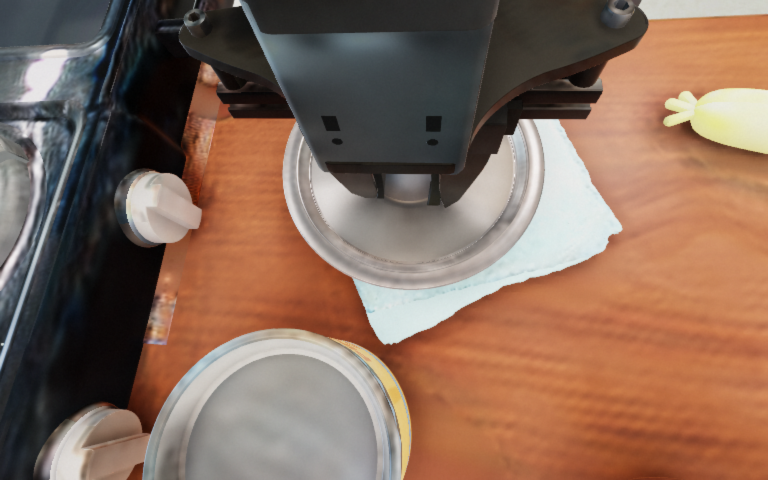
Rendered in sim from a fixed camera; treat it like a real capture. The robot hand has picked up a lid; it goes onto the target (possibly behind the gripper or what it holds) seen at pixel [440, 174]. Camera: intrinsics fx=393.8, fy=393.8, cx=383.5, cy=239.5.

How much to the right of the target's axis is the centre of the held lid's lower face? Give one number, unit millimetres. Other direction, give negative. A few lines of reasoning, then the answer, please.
Lower end at [410, 164], target at [440, 174]
Gap along the axis ≈ 12.8 mm
Pushed straight on, it lands at [412, 178]
Its miss has a component of 28.0 px left
Scale that way ≈ 2.37 px/mm
Offset = 28.0 / 2.37 = 11.8 mm
Answer: -11.8
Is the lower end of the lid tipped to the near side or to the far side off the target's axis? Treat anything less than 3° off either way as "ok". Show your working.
Lower end at [410, 164]
10 mm back along its center line: [409, 151]
If it were straight, that would be at [407, 151]
The difference has a component of 0.4 px to the near side
At about 2.39 px/mm, that's 0.4 / 2.39 = 0.2 mm
Its back end leans asin(0.2 / 10) = 1° that way, so its lower end points to the far side
Answer: ok
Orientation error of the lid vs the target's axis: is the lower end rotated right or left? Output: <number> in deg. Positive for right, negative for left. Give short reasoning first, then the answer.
Lower end at [410, 164]
10 mm back along its center line: [409, 151]
If it were straight, that would be at [407, 151]
The difference has a component of 1.5 px right
At about 2.7 px/mm, that's 1.5 / 2.7 = 0.6 mm
Its back end leans asin(0.6 / 10) = 3° that way, so its lower end points left
Answer: -3
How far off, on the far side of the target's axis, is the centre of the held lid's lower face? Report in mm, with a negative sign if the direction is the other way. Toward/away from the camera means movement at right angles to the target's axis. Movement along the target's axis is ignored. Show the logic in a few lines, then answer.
Lower end at [410, 164], target at [440, 174]
Gap along the axis ≈ 12.8 mm
Pushed straight on, it lands at [412, 178]
Its miss has a component of 1.3 px to the near side
Scale that way ≈ 2.14 px/mm
Offset = 1.3 / 2.14 = 0.6 mm
Answer: -0.6
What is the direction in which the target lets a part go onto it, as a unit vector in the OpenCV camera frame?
[0.14, 0.29, 0.95]
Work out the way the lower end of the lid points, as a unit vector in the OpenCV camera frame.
[0.09, 0.28, 0.96]
